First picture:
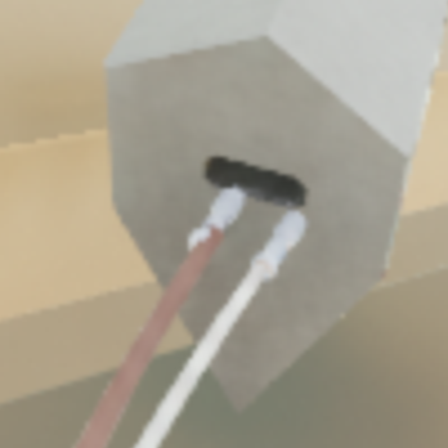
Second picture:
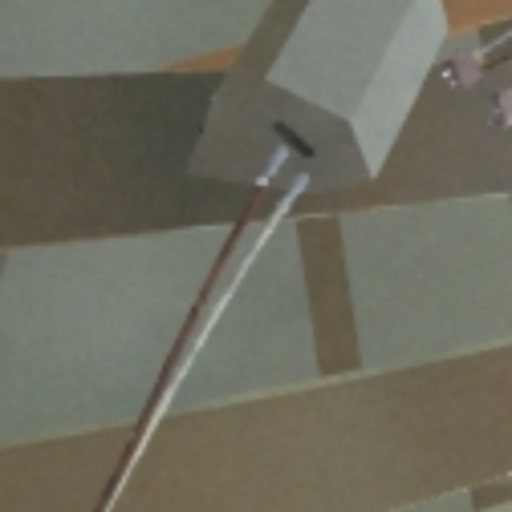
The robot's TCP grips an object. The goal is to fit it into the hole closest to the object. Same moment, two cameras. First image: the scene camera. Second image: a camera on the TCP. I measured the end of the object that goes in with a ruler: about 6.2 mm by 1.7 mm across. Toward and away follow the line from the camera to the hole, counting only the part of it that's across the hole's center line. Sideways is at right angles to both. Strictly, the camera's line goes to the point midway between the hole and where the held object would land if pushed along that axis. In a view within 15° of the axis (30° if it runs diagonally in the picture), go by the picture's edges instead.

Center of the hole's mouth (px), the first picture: [255, 183]
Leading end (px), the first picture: [267, 205]
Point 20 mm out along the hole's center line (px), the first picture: [180, 372]
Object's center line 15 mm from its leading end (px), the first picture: [197, 324]
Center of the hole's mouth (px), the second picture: [293, 139]
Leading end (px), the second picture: [294, 161]
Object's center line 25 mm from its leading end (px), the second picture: [215, 298]
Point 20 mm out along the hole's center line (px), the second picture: [228, 255]
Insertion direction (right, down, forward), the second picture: [0.47, -0.77, 0.42]
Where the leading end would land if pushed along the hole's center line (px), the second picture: [302, 145]
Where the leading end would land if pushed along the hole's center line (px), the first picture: [275, 182]
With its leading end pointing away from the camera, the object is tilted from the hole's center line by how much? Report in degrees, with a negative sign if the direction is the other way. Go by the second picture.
8
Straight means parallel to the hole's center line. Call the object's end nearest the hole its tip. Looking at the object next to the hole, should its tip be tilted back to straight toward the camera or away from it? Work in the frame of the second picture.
Its tip should be tilted back toward the camera.
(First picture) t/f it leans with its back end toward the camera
true
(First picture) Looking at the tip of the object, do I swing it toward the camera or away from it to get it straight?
Toward
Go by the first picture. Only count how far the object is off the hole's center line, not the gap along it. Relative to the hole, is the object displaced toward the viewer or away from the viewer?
Toward the viewer
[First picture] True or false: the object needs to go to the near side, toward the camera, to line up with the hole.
False
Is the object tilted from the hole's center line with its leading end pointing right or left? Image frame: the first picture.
Right
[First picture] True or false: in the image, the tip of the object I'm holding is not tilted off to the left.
True
